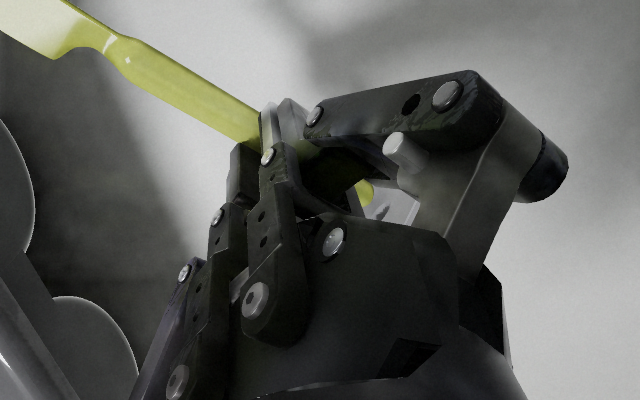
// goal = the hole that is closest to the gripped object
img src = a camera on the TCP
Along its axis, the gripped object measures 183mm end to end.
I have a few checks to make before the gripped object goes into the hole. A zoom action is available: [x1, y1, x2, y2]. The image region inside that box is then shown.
[320, 160, 420, 260]
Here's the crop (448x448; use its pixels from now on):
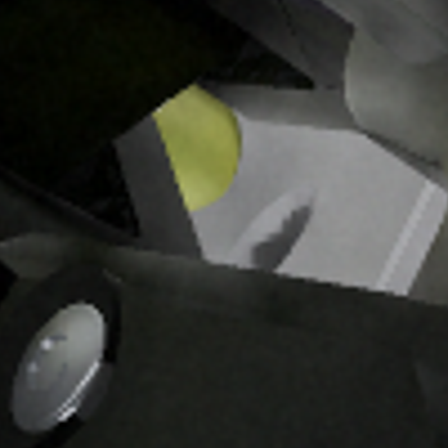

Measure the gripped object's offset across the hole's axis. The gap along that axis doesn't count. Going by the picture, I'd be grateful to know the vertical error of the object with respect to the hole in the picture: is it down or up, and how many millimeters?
Up, 4 mm

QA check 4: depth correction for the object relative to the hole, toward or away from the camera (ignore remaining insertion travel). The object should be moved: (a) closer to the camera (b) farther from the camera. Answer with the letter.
a

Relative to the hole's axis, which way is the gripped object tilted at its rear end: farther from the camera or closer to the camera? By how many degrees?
closer, 4°
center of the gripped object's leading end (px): (214,173)
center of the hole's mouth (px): (261,249)
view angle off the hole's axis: 59°
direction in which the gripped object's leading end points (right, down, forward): [0.77, 0.43, 0.48]
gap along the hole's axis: 7 mm
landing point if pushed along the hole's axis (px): (271,205)
